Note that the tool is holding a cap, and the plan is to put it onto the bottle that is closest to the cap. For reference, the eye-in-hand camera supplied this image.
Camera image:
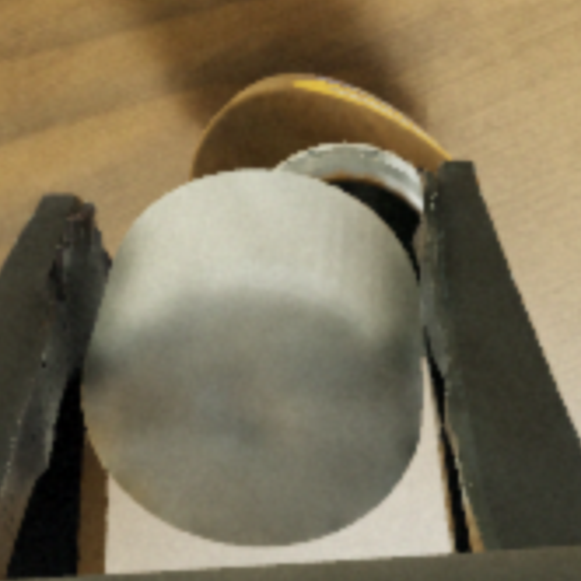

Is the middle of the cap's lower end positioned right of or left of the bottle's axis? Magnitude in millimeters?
8.8 mm left
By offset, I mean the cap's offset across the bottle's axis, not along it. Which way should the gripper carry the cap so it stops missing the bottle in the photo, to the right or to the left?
It should carry it to the right.
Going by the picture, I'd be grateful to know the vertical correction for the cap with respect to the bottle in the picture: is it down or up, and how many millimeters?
Down, 4.8 mm
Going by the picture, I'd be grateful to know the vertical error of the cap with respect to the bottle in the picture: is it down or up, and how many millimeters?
Up, 4.8 mm
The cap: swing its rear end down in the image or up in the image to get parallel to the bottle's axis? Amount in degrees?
24° up
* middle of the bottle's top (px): (347, 280)
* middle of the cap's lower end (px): (263, 306)
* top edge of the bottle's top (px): (347, 175)
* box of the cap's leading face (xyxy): [108, 168, 421, 436]
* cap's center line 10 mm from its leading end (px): (254, 375)
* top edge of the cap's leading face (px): (258, 168)
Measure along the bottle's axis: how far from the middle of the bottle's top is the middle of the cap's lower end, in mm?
Unclear when looking along the axis: probably 29 to 48 mm. A look from the side would settle it.
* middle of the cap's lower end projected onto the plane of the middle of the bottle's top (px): (276, 240)
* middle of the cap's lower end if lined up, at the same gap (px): (355, 359)
